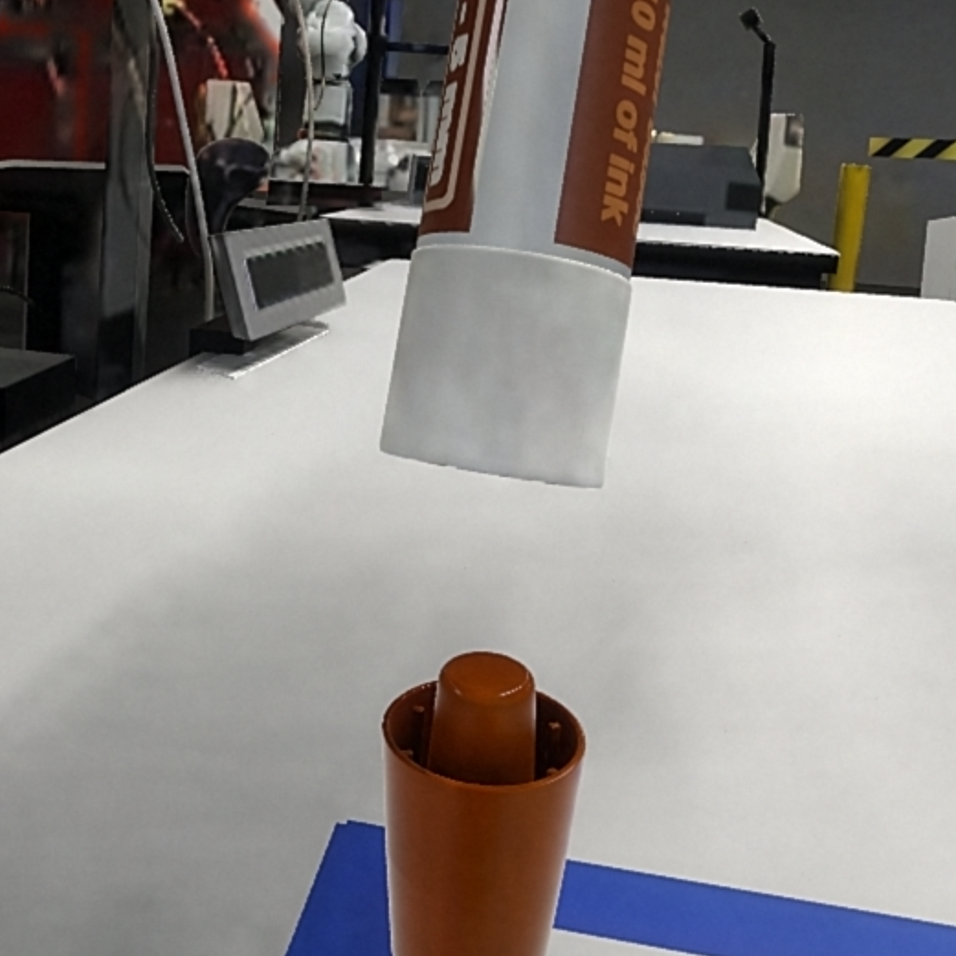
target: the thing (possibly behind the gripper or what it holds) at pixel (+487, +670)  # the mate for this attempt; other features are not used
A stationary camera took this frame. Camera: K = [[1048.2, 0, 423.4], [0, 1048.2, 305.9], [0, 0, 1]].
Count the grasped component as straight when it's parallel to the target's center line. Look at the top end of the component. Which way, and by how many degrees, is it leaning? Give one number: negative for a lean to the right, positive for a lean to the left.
-5°

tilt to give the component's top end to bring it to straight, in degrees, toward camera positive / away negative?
+16°

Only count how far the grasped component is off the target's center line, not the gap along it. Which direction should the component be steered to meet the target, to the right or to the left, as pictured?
It should be steered to the right.

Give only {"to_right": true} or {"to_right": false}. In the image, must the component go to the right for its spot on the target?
{"to_right": true}

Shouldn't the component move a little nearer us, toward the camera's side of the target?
No
